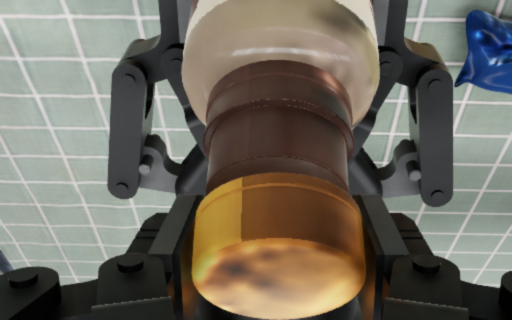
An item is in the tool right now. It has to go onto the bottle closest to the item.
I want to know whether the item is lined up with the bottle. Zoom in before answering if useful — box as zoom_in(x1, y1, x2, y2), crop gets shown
zoom_in(100, 50, 370, 320)
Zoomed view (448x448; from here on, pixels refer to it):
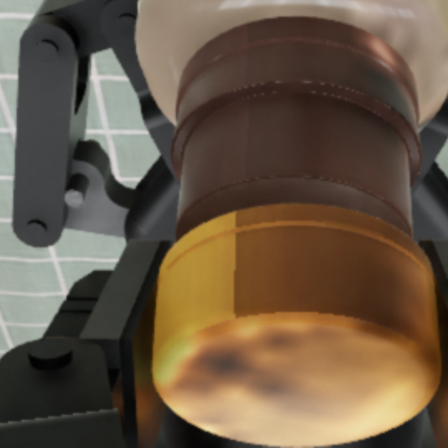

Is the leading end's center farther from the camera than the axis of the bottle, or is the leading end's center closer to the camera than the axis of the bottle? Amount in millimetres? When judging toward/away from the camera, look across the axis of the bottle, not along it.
3.2 mm farther

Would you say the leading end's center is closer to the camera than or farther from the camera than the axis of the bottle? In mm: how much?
3.2 mm farther

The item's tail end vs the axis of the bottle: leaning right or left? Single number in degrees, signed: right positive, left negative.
1

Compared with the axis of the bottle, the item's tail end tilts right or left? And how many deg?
1° right
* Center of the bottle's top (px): (293, 247)
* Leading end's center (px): (295, 286)
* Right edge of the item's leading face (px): (432, 287)
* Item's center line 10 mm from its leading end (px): (295, 347)
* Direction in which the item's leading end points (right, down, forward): [0.02, -0.77, 0.63]
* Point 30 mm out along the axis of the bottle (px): (290, 446)
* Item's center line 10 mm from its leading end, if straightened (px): (294, 349)
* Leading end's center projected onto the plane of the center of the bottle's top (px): (295, 259)
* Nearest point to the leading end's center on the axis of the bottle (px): (292, 275)
